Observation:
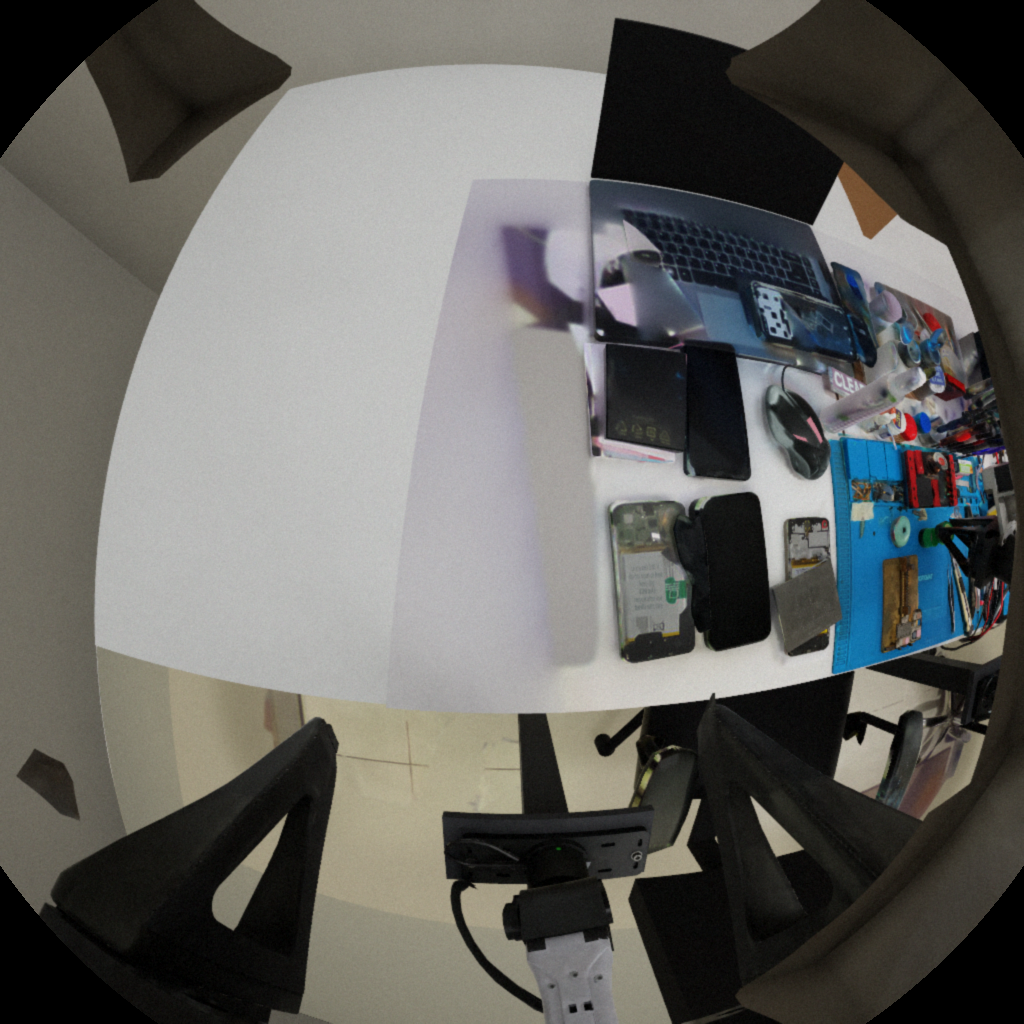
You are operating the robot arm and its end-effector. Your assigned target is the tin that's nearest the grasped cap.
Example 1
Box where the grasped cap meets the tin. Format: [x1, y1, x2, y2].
[890, 490, 990, 590]
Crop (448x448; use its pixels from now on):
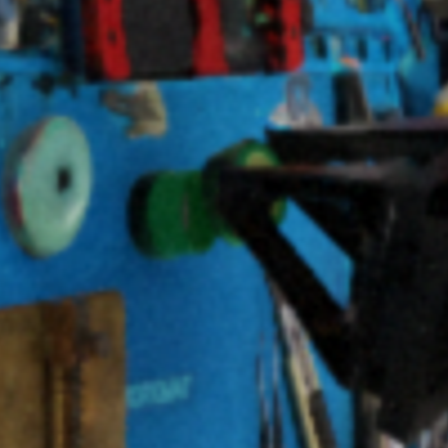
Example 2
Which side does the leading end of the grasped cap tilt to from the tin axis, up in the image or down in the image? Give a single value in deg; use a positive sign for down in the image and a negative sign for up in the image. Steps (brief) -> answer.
Leading end at (227, 199)
10 mm back along its center line: (249, 189)
If it were straight, that would be at (251, 197)
The difference has a component of 7.9 px up in the image
At about 3.34 px/mm, that's 7.9 / 3.34 = 2.4 mm
Its rear end leans asin(2.4 / 10) = 14° that way, so its leading end points down in the image
Answer: +14
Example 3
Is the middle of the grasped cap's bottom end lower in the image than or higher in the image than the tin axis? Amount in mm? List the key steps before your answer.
Leading end at (227, 199), tin at (200, 211)
Gap along the axis ≈ 10.1 mm
Pushed straight on, it lands at (204, 201)
Its miss has a component of 9.1 px up in the image
Scale that way ≈ 3.26 px/mm
Offset = 9.1 / 3.26 = 2.8 mm
Answer: 2.8 mm higher
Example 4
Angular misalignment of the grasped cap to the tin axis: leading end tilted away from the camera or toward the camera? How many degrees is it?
3° away
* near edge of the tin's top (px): (179, 213)
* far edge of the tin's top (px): (220, 209)
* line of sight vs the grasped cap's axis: 55°
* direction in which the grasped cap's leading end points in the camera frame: [0.06, 0.33, 0.94]
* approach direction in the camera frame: [0.00, 0.10, 0.99]
